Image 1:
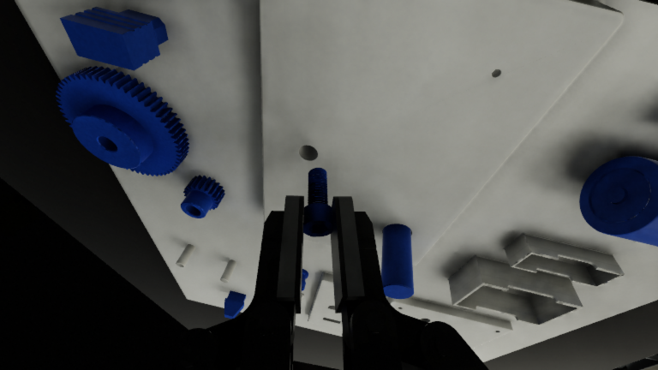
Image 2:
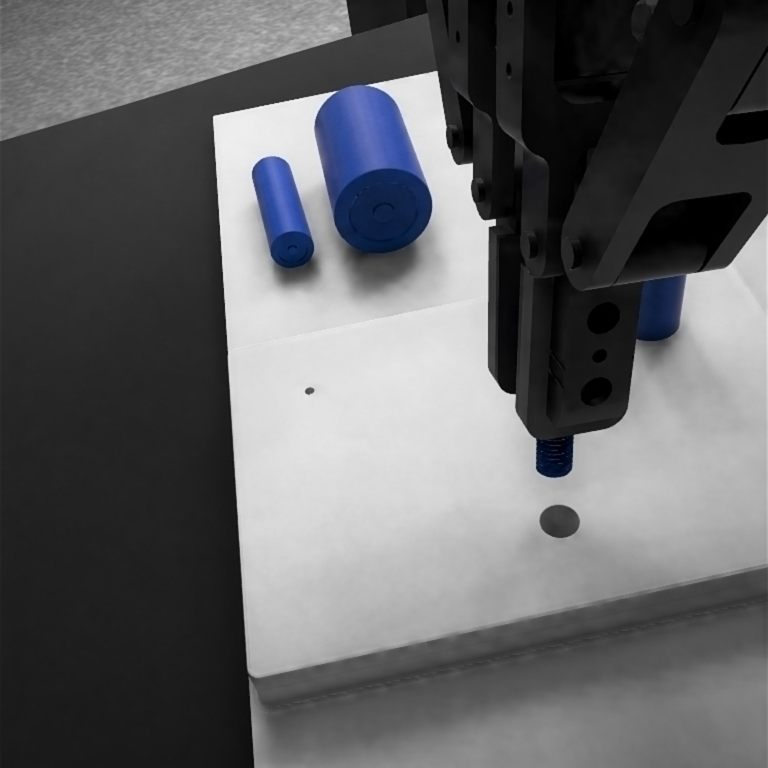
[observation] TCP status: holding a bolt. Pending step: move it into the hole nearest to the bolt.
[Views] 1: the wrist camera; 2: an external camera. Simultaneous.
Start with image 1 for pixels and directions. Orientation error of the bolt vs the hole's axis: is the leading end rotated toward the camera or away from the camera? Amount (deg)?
toward, 3 degrees
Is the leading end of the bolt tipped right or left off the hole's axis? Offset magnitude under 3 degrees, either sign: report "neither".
left
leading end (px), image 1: (317, 173)
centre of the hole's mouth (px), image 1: (308, 153)
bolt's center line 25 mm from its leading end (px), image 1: (318, 222)
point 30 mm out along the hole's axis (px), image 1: (291, 200)
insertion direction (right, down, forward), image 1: [0.17, -0.70, 0.70]
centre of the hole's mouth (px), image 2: (559, 520)
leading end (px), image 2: (554, 468)
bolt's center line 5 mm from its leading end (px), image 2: (554, 450)
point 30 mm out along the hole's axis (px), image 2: (561, 437)
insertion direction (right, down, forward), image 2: [0.13, 0.69, 0.71]
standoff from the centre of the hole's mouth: 11.1 mm
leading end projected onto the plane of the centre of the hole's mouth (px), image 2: (553, 496)
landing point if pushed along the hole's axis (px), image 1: (322, 157)
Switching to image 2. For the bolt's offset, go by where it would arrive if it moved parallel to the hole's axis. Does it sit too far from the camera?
Yes.
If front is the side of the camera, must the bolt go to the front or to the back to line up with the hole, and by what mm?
To the front, 6.8 mm.
